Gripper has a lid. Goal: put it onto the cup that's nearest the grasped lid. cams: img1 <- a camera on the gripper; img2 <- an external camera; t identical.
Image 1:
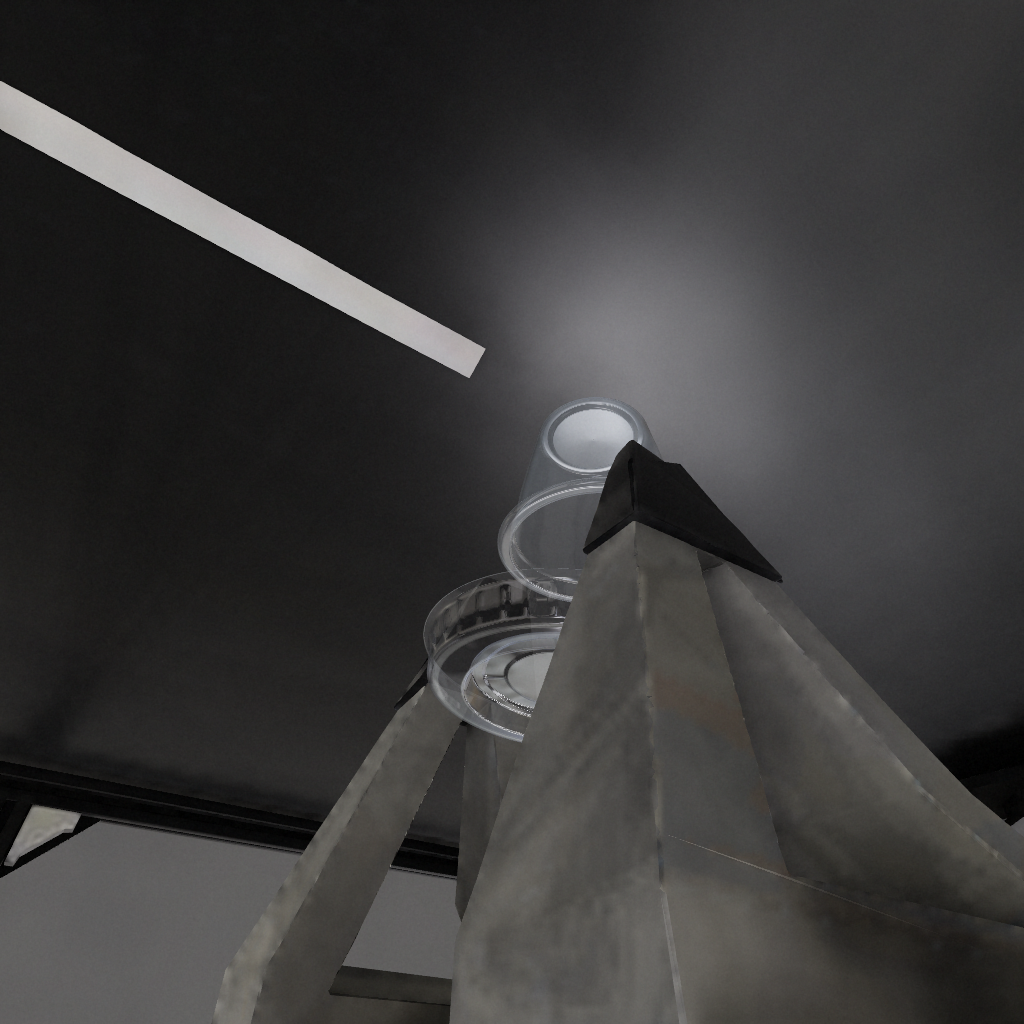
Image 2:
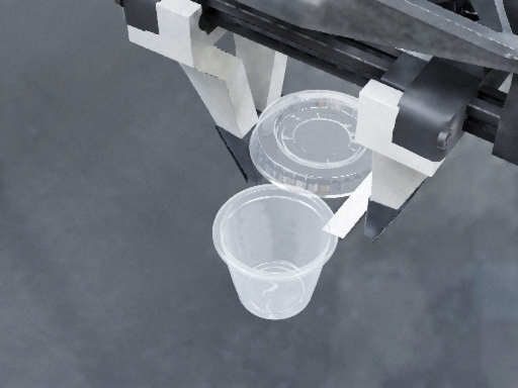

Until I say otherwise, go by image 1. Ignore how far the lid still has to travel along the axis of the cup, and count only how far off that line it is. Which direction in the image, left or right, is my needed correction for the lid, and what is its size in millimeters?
Right, 7 mm
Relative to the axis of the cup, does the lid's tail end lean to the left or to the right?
Left
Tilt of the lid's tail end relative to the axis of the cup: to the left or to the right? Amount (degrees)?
Left, 3 degrees
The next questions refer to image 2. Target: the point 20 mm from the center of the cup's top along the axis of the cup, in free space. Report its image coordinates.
[275, 189]
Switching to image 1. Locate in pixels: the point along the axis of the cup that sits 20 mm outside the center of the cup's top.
[603, 635]
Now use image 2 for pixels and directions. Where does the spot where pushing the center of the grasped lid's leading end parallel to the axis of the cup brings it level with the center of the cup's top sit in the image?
[317, 211]
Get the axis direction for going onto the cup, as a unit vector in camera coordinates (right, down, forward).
[0.01, 0.67, 0.74]
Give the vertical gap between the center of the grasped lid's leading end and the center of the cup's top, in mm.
32 mm
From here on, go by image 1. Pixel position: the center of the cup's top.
[598, 552]
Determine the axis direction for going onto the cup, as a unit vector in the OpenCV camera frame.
[0.05, -0.77, 0.64]
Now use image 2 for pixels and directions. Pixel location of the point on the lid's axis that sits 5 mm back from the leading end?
[322, 136]
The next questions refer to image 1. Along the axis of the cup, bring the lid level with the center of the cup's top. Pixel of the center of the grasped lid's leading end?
[564, 506]
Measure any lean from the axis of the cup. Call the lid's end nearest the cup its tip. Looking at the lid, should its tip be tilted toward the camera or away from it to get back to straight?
toward
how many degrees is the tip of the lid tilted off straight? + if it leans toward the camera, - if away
-2°
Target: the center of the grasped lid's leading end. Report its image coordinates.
[565, 654]
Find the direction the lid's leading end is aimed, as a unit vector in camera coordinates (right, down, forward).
[0.10, -0.74, 0.66]
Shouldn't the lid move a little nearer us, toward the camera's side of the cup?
No
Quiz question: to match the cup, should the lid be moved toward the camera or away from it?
Away from it
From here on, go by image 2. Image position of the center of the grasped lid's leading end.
[321, 147]
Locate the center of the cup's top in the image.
[275, 228]
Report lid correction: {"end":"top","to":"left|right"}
{"end":"top","to":"left"}
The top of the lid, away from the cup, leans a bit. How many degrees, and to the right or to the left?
2° to the right
